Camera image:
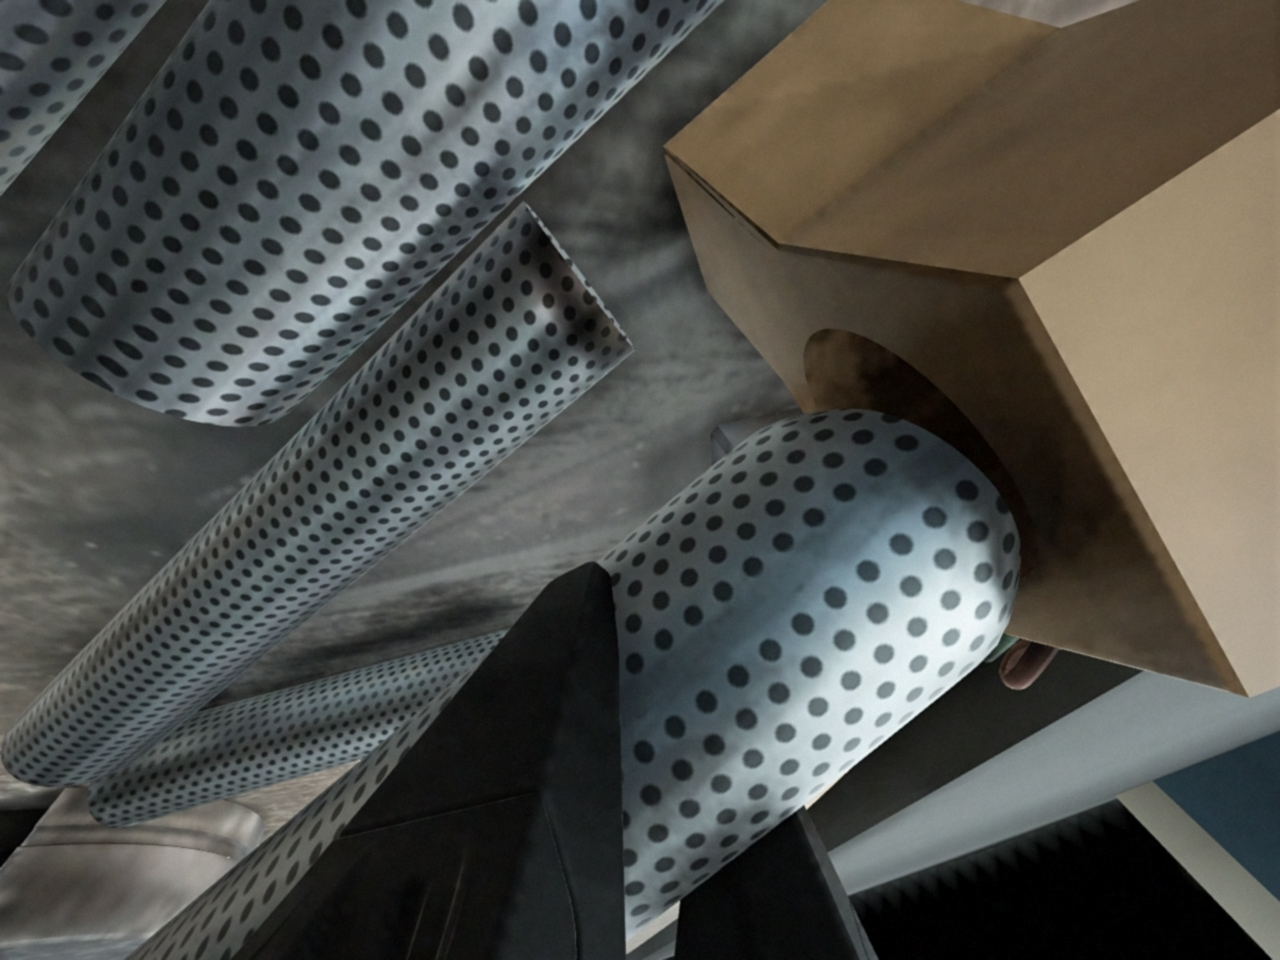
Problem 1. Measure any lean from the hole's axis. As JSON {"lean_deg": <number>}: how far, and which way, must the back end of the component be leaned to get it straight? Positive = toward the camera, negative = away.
{"lean_deg": -6}
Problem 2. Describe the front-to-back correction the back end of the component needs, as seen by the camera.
Leaning away from the camera
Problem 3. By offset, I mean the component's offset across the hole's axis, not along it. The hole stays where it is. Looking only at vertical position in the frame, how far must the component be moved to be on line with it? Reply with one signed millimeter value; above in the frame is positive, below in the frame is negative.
+7 mm
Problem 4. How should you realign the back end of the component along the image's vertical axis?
Tilt it up
